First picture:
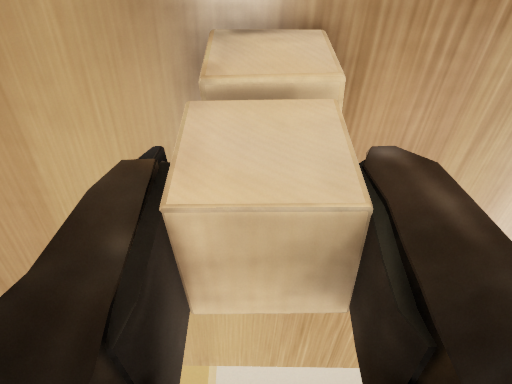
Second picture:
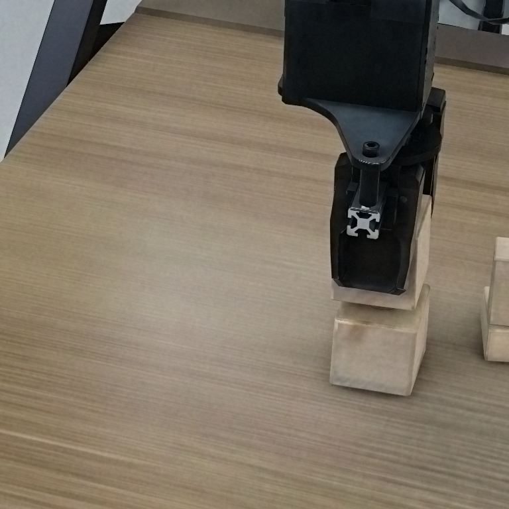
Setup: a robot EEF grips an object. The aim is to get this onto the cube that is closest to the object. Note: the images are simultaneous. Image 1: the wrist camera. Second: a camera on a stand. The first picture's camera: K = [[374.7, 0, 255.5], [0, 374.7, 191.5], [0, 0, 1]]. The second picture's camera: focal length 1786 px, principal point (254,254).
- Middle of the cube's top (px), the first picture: (272,136)
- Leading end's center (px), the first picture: (264,158)
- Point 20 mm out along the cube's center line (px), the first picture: (277,194)
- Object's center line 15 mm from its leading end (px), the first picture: (265,205)
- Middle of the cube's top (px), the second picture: (383,300)
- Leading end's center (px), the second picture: (380,283)
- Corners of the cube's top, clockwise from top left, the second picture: (350,270), (431,282), (417,331), (333,318)
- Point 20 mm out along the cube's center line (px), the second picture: (387,253)
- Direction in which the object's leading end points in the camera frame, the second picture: [-0.02, 0.85, 0.53]
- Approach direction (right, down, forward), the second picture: [-0.03, 0.84, 0.55]
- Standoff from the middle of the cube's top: 5.7 mm
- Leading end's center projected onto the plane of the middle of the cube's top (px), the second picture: (378,296)
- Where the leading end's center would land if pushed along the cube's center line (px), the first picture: (264,144)
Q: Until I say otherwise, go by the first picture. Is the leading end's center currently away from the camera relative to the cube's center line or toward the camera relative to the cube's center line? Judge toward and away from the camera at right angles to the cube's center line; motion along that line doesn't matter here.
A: Away
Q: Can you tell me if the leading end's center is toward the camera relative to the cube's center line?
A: No
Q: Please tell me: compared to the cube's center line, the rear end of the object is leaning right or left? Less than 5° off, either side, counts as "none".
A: none
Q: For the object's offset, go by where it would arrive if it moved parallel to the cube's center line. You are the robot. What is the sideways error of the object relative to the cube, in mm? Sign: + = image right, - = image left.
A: -2.1 mm
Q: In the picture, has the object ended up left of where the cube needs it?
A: Yes
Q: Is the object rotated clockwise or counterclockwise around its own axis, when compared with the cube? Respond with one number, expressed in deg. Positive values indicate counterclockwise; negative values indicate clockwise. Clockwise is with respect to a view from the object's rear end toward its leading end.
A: 0.4
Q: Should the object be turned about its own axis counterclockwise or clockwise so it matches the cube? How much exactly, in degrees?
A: 0.4° clockwise
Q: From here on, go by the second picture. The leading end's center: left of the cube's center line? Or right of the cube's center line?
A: Left
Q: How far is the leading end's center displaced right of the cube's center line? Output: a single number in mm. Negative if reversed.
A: -1.7
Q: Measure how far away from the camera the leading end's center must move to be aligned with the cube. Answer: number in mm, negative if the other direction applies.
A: -2.3
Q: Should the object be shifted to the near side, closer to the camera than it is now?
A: Yes
